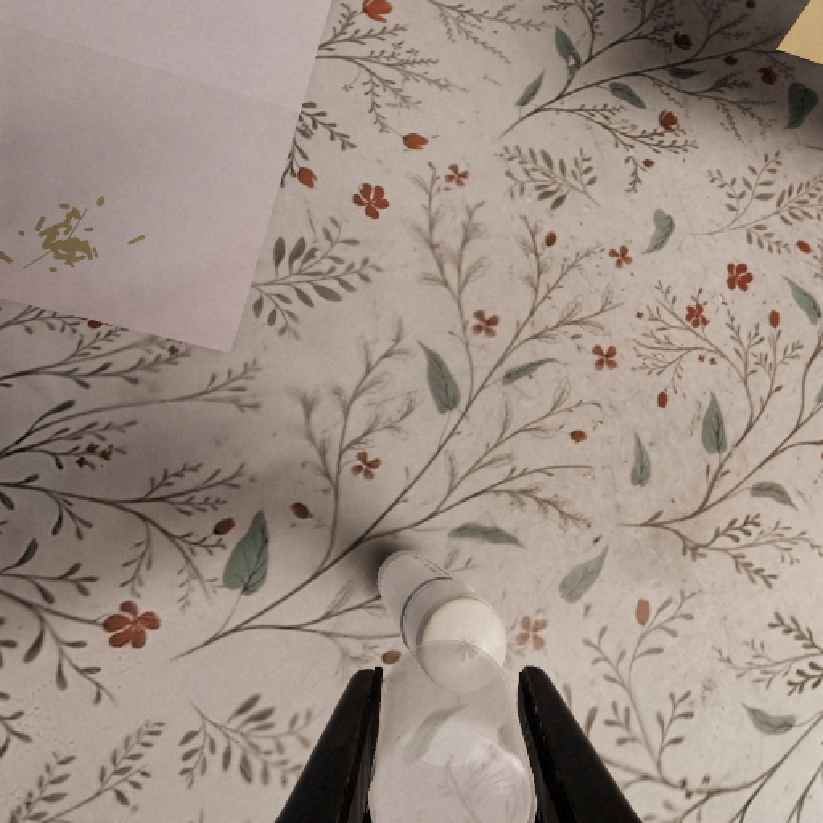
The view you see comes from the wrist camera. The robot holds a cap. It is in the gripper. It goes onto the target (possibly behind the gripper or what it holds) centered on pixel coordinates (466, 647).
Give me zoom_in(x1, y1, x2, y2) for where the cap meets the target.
zoom_in(260, 523, 560, 823)
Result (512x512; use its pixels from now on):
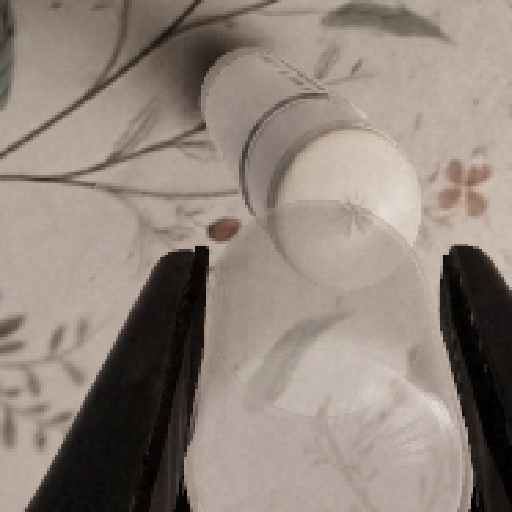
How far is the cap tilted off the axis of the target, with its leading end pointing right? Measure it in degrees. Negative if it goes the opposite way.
12
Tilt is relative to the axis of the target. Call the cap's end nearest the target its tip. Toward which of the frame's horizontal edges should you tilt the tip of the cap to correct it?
Toward the bottom edge
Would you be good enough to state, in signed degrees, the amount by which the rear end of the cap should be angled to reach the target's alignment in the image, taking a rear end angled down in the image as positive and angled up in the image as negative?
-9°
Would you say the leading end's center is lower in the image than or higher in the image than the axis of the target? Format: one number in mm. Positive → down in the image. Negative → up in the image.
3.9
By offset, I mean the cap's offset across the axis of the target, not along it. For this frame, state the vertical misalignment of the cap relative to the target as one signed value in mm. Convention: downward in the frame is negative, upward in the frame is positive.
-3.9 mm
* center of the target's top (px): x=352, y=212
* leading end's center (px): x=319, y=310
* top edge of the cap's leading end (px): x=318, y=198
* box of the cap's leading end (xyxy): [206, 198, 432, 422]
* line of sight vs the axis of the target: 23°
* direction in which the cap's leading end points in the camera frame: [0.04, 0.00, 1.00]
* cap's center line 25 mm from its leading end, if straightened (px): x=387, y=430
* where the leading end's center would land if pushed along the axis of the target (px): x=282, y=245
